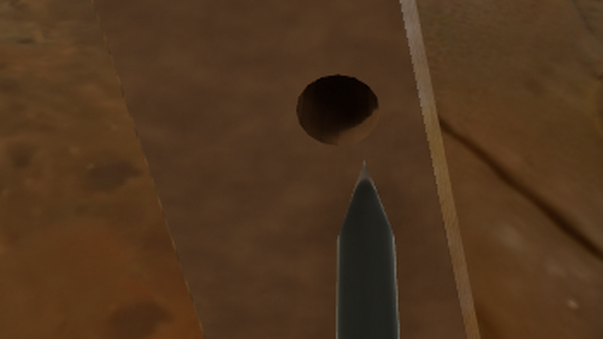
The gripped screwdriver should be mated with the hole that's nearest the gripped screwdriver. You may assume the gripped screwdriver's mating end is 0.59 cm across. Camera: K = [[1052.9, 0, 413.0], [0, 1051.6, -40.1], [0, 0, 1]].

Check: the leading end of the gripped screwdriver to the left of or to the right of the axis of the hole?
Right
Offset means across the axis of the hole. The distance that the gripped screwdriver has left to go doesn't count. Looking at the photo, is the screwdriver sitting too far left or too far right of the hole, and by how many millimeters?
Too far right, 3.5 mm
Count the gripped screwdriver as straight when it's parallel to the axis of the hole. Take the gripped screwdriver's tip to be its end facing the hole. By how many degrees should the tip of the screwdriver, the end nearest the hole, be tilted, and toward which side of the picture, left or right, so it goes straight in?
3° to the right
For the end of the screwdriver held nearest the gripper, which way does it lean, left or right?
right
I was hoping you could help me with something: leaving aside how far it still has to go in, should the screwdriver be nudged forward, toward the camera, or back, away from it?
back
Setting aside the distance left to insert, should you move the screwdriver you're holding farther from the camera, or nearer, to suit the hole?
Farther
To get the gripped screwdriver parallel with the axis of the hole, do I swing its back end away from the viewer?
No
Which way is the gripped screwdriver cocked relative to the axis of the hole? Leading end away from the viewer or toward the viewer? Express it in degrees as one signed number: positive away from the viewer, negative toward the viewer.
-8
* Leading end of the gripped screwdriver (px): (364, 160)
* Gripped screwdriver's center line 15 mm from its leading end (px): (367, 262)
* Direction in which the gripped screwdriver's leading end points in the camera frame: [-0.06, -0.54, 0.84]
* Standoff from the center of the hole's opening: 12.9 mm
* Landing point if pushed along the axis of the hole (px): (366, 100)
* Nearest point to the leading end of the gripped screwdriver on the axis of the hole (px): (333, 171)
